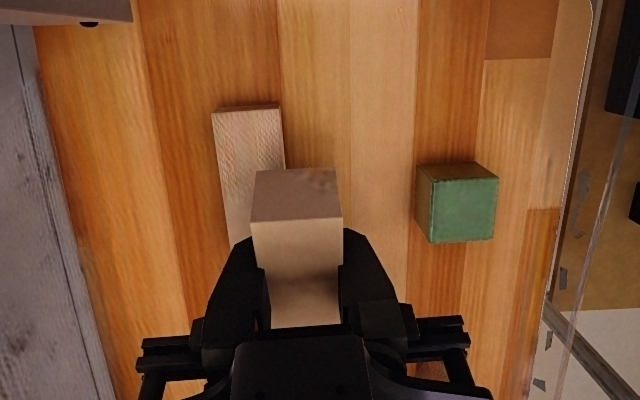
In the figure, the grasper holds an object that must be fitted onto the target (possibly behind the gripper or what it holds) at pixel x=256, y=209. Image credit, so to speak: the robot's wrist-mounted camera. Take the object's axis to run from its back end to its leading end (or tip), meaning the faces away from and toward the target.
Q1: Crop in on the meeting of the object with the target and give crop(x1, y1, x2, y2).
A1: crop(90, 10, 440, 360)
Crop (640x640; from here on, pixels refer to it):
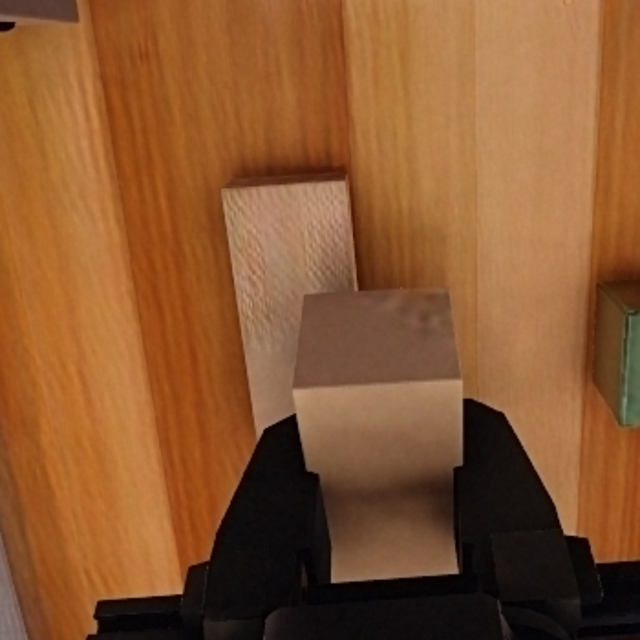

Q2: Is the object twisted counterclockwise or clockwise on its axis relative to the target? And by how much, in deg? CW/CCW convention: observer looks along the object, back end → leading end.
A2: 0 degrees

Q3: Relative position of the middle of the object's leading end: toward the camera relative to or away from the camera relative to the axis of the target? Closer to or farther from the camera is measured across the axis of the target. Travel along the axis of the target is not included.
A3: Toward

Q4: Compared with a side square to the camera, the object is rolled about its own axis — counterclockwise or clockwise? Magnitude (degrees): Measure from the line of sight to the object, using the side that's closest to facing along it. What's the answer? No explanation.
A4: 3 degrees counterclockwise

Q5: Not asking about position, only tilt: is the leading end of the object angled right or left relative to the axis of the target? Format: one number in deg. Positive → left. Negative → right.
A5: +4

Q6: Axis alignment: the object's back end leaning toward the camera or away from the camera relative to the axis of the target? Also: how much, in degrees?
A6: 17 degrees away

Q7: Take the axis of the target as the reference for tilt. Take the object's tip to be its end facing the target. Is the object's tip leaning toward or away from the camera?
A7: It's leaning toward the camera.

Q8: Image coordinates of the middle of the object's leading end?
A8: (385, 402)

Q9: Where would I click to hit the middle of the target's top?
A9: (303, 364)

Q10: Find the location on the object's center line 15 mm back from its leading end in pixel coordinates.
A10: (386, 450)

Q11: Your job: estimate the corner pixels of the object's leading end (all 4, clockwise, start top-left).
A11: (302, 292), (449, 283), (452, 489), (334, 497)

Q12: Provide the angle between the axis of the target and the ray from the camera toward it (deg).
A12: 23

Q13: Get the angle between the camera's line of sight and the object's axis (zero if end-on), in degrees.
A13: 42

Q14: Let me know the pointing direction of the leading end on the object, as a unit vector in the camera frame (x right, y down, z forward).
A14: [-0.05, -0.62, 0.78]

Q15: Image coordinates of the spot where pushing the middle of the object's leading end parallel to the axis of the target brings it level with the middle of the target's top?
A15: (386, 361)

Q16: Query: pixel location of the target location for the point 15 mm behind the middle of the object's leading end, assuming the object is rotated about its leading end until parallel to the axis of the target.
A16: (385, 432)
